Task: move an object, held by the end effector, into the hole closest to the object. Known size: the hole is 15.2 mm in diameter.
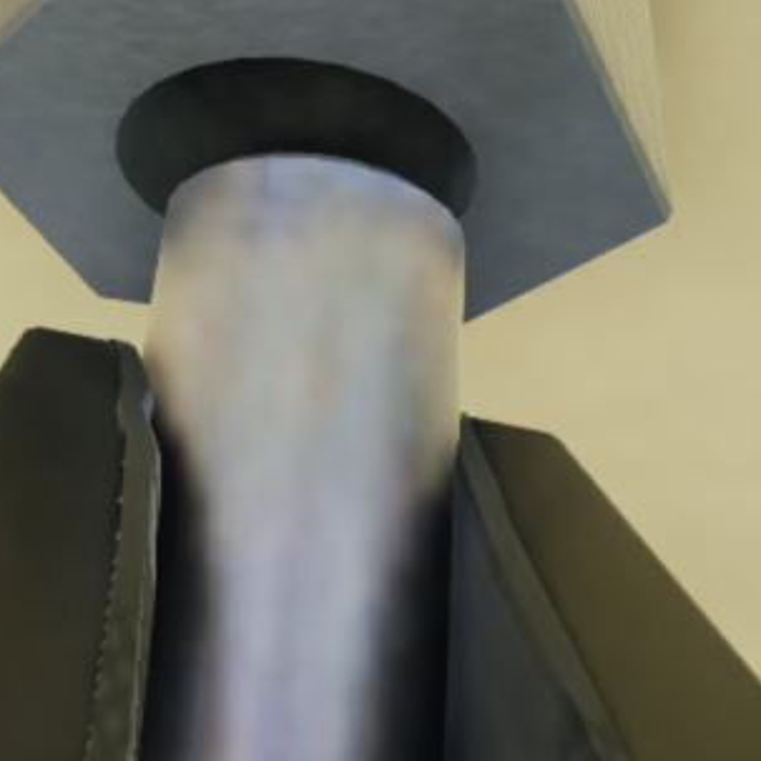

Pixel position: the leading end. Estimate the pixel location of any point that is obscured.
[315, 218]

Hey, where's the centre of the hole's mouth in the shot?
[294, 167]

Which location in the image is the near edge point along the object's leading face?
[322, 144]

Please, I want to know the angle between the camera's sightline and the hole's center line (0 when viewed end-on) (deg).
57°

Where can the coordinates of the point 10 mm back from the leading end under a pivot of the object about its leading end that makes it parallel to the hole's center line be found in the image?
[297, 462]

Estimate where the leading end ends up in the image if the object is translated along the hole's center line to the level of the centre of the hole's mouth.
[318, 170]

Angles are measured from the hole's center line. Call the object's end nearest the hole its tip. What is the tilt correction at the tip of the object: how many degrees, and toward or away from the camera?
4° away from the camera

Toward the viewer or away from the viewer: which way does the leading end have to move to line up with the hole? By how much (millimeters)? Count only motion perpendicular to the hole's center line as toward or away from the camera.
0.0 mm

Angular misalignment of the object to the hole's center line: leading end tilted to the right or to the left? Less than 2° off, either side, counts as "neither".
neither

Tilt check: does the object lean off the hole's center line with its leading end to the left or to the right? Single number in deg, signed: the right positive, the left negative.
1
